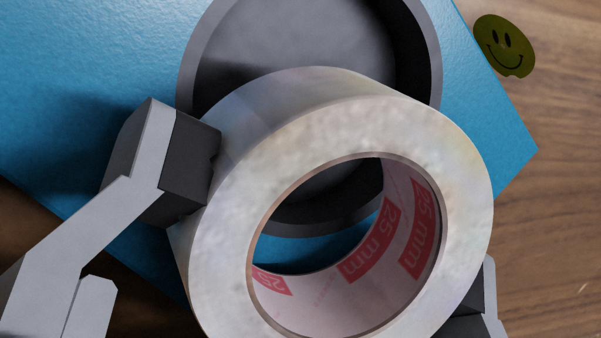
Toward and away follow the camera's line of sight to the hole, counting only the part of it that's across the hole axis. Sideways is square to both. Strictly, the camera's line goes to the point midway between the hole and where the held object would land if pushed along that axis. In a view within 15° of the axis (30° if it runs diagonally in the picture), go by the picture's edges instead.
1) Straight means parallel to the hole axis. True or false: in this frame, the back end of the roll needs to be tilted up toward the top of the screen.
True
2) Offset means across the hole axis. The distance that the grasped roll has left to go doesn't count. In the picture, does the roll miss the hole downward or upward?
It misses downward in the picture.
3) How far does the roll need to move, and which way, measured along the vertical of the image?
23.6 mm toward the top
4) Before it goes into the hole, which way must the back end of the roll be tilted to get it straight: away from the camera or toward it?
The back end must be tilted 3° away from the camera.
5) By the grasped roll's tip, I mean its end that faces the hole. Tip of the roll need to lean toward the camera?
Yes
